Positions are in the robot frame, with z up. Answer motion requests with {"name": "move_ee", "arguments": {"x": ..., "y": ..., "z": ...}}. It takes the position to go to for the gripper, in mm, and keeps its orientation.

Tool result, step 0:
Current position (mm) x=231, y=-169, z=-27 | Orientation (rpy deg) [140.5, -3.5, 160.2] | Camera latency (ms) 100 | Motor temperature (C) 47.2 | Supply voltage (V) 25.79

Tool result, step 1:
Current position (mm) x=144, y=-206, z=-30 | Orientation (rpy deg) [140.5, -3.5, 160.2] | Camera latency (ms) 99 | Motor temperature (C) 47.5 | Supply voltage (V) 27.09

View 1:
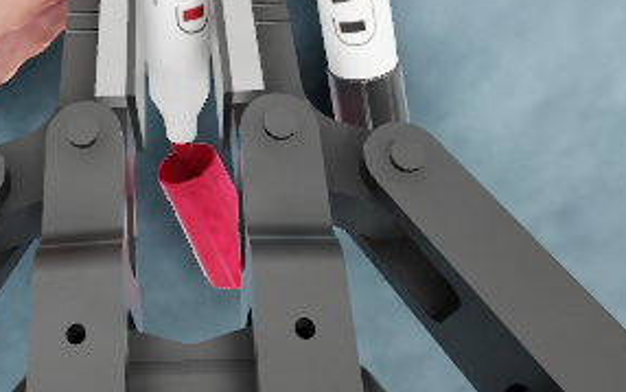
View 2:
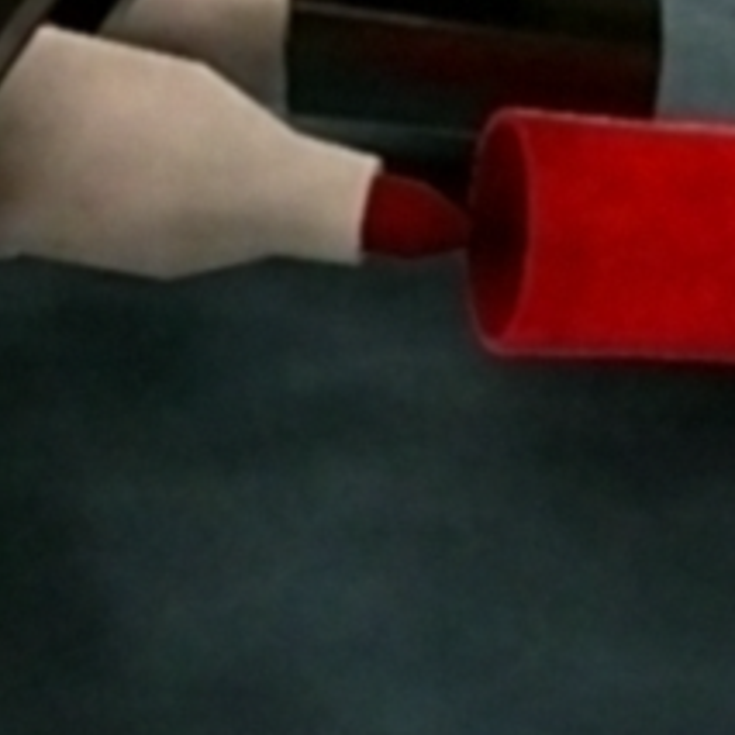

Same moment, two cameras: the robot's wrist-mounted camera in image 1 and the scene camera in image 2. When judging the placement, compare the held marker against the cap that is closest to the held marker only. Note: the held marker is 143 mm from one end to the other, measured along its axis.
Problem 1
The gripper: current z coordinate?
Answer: -30 mm
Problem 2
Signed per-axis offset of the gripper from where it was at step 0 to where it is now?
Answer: x=-87, y=-37, z=-3
